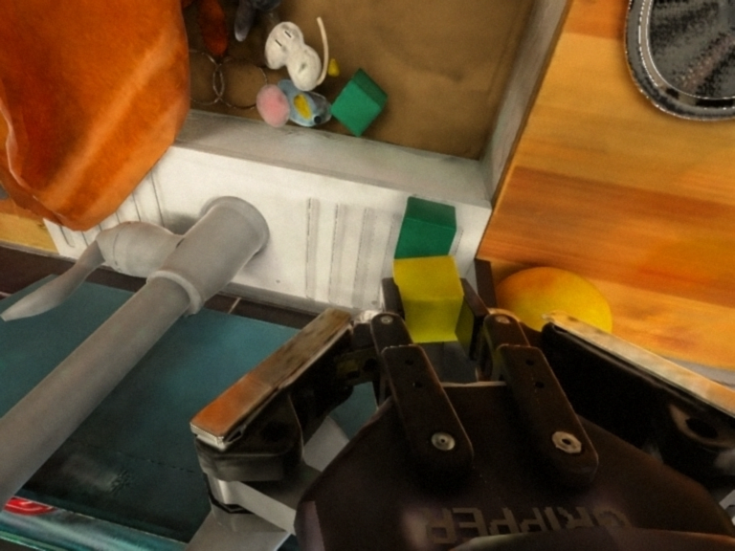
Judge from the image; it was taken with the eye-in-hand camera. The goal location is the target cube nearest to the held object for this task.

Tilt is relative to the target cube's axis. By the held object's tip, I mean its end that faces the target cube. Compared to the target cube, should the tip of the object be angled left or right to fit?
Right.

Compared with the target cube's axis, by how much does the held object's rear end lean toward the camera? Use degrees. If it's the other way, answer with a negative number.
-5

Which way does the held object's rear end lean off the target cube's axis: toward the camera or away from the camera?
away

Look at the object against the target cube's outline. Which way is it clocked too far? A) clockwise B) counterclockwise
B

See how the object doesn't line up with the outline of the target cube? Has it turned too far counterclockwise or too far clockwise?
counterclockwise

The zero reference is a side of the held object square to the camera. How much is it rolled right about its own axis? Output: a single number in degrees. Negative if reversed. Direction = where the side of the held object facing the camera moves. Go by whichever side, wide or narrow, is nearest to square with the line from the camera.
+9

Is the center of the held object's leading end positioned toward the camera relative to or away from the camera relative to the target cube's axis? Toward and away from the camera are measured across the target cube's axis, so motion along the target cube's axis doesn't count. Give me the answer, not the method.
away

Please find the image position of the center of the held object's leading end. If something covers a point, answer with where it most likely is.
(422, 278)

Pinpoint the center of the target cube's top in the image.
(423, 246)

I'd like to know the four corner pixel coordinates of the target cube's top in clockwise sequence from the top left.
(403, 217), (458, 229), (442, 272), (392, 260)

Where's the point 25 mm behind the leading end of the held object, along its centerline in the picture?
(428, 315)

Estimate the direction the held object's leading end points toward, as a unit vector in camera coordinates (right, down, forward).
[0.00, -0.66, 0.75]

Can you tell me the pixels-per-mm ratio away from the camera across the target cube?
1.5

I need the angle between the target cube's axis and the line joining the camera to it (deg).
32 deg

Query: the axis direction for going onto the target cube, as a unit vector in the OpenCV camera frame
[0.18, -0.59, 0.79]

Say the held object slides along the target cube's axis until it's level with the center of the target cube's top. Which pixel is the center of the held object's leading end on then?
(424, 251)
